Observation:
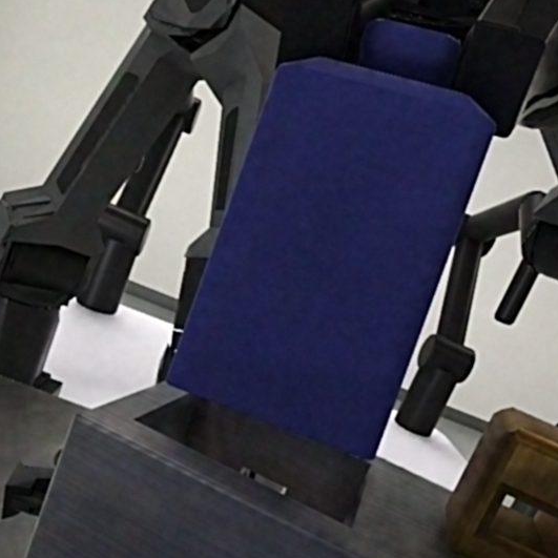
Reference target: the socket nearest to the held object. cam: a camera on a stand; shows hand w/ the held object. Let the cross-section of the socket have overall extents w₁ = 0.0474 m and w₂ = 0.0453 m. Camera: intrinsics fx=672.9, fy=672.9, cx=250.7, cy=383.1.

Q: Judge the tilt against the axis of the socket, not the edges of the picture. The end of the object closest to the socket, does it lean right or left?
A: It leans right.

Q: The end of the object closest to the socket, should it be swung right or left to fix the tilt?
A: It should be swung left.

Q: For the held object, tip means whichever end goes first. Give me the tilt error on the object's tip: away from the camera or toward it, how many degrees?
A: Toward the camera, 12°
